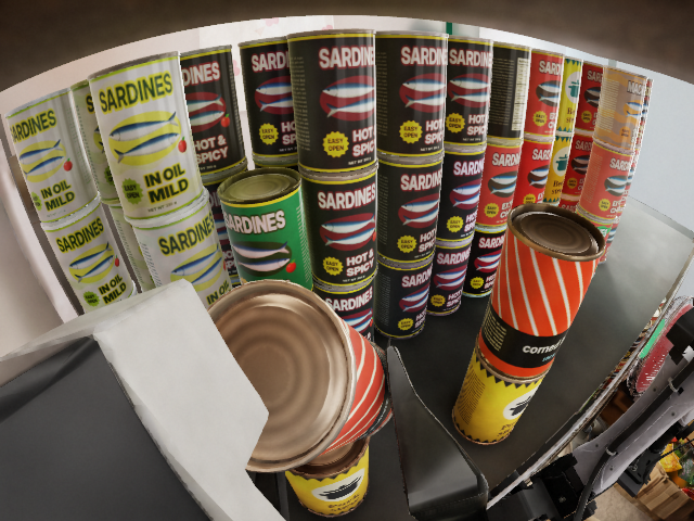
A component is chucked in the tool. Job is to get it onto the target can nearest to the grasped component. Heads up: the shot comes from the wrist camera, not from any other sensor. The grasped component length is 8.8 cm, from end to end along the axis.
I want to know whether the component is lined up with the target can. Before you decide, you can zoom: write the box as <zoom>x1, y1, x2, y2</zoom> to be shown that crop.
<zoom>170, 150, 540, 520</zoom>
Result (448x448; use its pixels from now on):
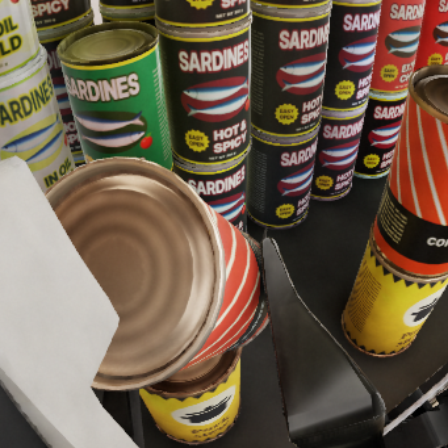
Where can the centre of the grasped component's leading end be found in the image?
(212, 289)
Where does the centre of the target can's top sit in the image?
(178, 338)
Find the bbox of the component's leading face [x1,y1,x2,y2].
[151, 225, 277, 353]
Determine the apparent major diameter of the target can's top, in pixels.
126 px
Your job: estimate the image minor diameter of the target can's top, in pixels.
107 px
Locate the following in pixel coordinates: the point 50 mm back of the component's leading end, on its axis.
(166, 282)
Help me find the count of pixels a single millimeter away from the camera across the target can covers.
2.0
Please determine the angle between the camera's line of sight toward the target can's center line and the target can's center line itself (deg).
28 degrees
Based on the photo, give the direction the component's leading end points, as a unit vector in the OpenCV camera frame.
[0.27, 0.38, 0.89]
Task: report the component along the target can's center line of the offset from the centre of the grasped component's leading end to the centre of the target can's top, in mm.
19 mm
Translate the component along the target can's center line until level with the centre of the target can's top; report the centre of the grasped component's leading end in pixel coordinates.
(214, 312)
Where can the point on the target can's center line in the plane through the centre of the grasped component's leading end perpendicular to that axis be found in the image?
(173, 316)
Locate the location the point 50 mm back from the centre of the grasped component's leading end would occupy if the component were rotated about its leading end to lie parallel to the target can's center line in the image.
(205, 201)
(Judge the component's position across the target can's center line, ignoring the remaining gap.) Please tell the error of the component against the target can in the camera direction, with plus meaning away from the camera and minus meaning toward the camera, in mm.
+11 mm
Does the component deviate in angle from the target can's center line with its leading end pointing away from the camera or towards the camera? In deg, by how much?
away, 30 degrees
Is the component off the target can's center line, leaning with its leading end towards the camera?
no
